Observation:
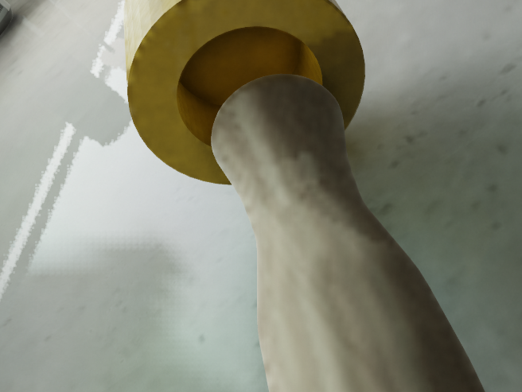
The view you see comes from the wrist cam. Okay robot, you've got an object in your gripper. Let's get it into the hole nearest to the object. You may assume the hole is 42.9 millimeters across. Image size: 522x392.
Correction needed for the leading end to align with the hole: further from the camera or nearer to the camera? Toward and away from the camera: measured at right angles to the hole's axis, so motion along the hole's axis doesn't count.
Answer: nearer

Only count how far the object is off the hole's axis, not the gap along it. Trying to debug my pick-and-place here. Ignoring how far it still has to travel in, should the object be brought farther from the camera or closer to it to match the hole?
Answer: Closer

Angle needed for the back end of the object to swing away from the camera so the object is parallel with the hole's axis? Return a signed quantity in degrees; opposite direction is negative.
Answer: -4

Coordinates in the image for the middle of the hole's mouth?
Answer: x=251, y=94

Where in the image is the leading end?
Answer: x=273, y=121

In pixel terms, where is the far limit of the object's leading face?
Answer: x=286, y=161

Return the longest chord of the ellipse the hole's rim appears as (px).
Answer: 148 px

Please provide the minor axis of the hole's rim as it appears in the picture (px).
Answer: 124 px

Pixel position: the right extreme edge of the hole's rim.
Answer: x=320, y=70

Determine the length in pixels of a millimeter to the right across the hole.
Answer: 3.4

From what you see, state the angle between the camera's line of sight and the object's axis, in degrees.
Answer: 40°

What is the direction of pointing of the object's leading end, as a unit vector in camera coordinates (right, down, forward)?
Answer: [-0.25, -0.66, 0.71]

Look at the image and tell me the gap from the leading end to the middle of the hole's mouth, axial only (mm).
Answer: 7 mm

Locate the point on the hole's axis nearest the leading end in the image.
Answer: x=255, y=107

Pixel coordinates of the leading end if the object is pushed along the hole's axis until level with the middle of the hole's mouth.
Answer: x=268, y=107
